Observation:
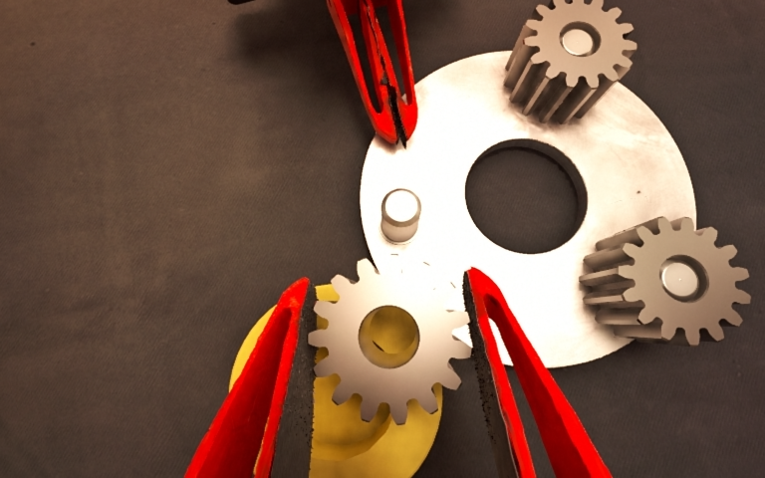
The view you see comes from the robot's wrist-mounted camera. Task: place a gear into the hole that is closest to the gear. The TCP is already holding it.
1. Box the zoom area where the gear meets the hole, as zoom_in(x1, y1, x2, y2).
zoom_in(170, 98, 550, 478)
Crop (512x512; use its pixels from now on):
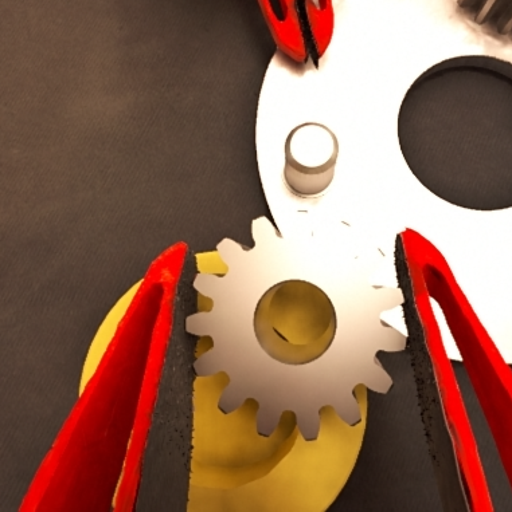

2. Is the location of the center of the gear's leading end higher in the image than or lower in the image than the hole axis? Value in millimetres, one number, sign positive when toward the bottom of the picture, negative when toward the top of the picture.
-21.1

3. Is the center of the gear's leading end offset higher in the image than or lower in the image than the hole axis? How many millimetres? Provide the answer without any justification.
Higher, 21.1 mm

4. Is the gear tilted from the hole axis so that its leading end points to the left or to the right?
Right

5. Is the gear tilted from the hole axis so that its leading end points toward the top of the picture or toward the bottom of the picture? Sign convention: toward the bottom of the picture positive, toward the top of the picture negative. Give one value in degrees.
-3

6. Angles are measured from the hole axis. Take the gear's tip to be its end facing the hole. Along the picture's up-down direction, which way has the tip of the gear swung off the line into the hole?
Upward
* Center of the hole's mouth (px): (221, 395)
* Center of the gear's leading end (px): (300, 311)
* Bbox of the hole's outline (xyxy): [137, 309, 305, 488]
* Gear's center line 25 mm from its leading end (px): (295, 321)
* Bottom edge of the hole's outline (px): (219, 489)

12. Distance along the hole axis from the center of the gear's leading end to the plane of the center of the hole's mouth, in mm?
Can't tell exactly when looking along the axis: roughly 3 to 18 mm. A look from the side would help.
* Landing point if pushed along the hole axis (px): (299, 310)
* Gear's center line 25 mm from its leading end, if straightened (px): (300, 315)
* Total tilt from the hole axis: 4°
